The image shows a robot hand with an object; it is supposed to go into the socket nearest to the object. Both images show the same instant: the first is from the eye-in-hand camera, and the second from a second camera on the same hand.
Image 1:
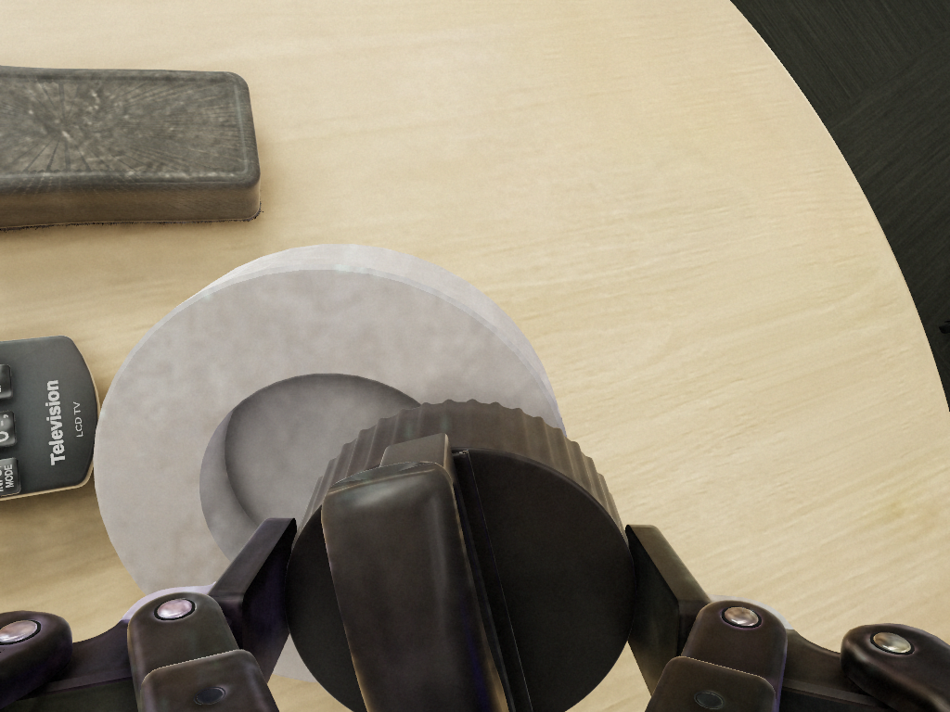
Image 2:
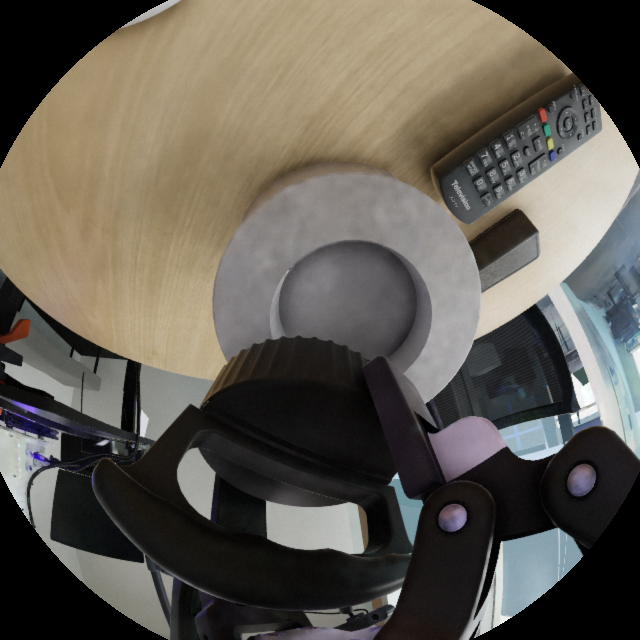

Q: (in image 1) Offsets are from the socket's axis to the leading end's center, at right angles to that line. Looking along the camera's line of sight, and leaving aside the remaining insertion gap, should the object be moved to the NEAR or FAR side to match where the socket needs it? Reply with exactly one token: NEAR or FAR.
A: FAR
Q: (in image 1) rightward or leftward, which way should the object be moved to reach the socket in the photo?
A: leftward
